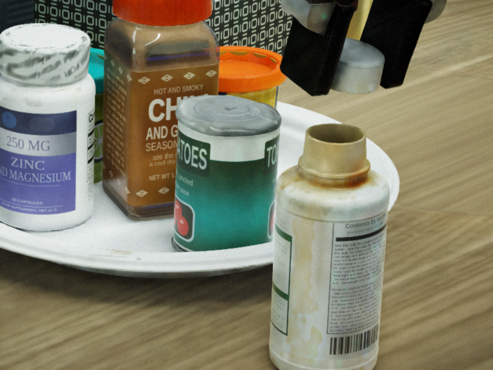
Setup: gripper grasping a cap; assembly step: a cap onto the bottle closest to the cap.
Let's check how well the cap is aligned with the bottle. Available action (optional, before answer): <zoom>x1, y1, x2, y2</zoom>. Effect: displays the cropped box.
<zoom>260, 30, 430, 200</zoom>
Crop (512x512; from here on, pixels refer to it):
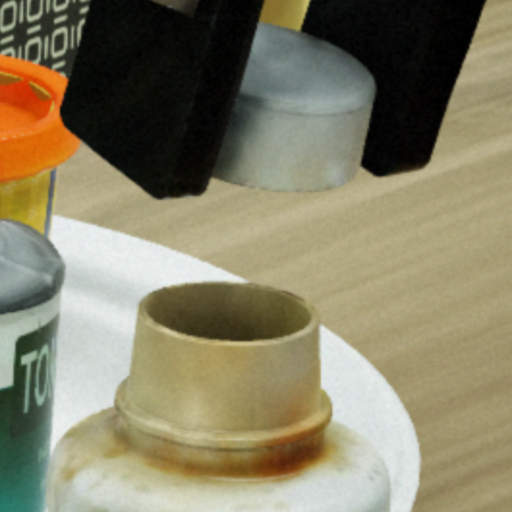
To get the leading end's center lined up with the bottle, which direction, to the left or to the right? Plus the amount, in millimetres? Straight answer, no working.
left, 0.8 mm
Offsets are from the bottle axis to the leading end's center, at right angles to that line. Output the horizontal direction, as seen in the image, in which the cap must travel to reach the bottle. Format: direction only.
left
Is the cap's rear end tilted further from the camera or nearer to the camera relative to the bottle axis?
nearer
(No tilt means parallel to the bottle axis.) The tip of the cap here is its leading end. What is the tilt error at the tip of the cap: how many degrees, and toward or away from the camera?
4° away from the camera
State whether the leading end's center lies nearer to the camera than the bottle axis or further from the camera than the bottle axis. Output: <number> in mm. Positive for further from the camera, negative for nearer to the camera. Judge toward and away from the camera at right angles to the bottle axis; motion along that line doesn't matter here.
8.7
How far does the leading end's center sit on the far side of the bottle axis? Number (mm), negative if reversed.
8.7
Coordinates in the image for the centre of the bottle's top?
[228, 311]
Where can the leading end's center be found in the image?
[246, 146]
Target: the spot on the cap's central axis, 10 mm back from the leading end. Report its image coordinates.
[265, 71]
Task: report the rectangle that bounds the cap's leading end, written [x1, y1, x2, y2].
[135, 96, 358, 197]
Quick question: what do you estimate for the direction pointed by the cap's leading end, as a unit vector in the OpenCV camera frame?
[-0.20, 0.87, 0.44]
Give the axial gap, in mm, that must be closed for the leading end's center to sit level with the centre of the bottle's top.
18.1 mm
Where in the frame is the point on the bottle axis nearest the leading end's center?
[238, 169]
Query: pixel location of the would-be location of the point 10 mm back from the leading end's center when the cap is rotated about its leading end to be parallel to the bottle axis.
[252, 67]
